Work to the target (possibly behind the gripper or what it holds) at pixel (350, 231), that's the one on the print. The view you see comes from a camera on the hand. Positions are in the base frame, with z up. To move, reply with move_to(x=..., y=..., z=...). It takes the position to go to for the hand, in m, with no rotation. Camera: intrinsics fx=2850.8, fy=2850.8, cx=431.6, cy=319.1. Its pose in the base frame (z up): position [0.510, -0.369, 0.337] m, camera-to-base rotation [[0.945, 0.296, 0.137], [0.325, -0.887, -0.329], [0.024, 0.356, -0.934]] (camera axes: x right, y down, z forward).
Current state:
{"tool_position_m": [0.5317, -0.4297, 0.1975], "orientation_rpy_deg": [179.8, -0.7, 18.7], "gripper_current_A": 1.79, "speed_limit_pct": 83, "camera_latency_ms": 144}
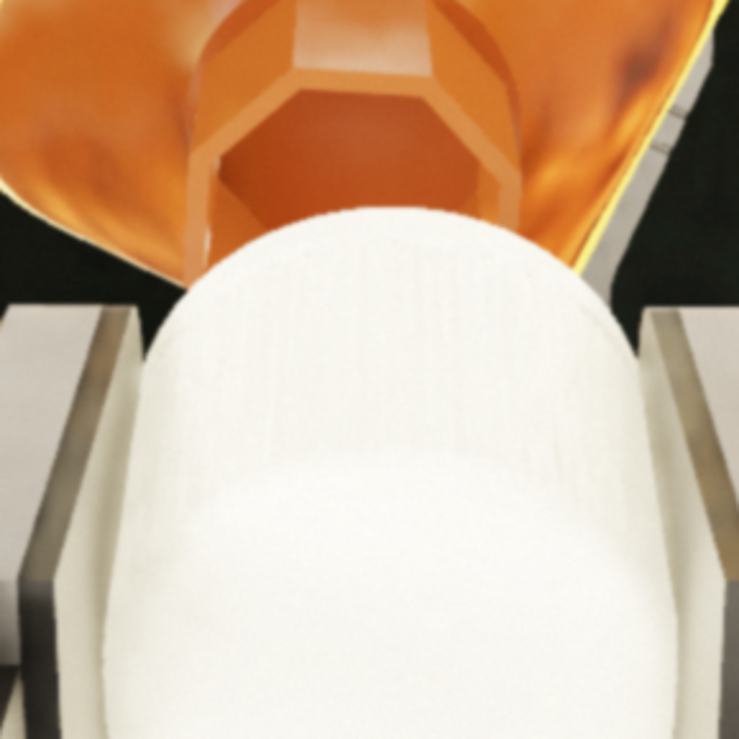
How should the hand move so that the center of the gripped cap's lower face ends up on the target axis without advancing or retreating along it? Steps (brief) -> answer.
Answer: Now at [0.5317, -0.4297, 0.1975]
Move by [-0.0030, 0.0014, 0.0000]
x: 0.5317 - 0.0030 = 0.5287
y: -0.4297 + 0.0014 = -0.4283
z: 0.1975 + 0.0000 = 0.1975
Answer: move_to(x=0.5287, y=-0.4283, z=0.1975)
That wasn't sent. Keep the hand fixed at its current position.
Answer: move_to(x=0.5317, y=-0.4297, z=0.1975)
